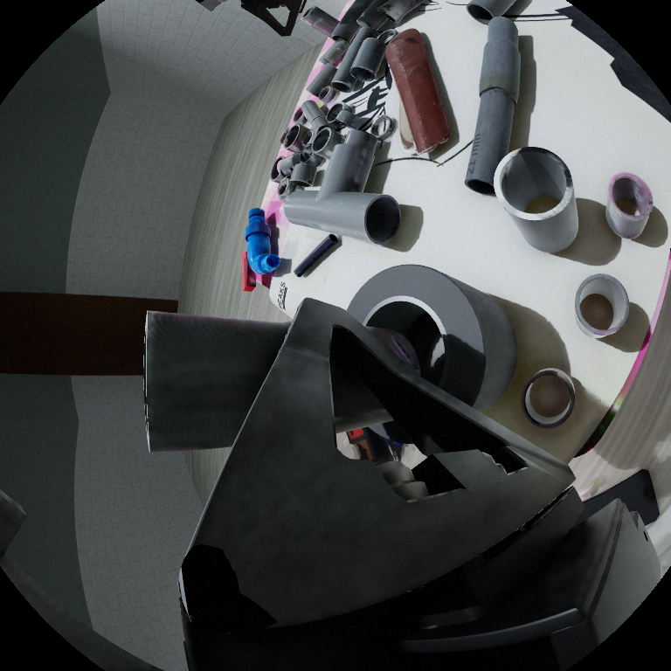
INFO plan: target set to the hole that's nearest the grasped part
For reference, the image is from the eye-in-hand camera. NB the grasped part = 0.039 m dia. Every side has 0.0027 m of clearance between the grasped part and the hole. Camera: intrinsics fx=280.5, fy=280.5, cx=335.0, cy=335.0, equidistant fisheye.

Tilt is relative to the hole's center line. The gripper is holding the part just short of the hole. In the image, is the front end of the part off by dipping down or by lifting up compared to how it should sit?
down

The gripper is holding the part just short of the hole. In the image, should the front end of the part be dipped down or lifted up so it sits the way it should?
up

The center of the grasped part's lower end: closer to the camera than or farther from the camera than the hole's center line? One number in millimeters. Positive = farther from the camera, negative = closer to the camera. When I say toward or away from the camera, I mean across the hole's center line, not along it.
7

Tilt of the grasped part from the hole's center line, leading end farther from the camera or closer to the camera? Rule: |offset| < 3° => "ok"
ok
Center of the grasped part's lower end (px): x=382, y=375
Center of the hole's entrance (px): x=397, y=354
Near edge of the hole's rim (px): x=445, y=348
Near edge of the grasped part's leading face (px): x=422, y=372
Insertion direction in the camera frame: [0.75, 0.02, 0.66]
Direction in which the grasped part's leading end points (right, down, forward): [0.76, 0.06, 0.65]
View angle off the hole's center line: 36°
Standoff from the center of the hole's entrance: 3 mm
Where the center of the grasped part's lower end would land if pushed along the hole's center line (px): x=386, y=374
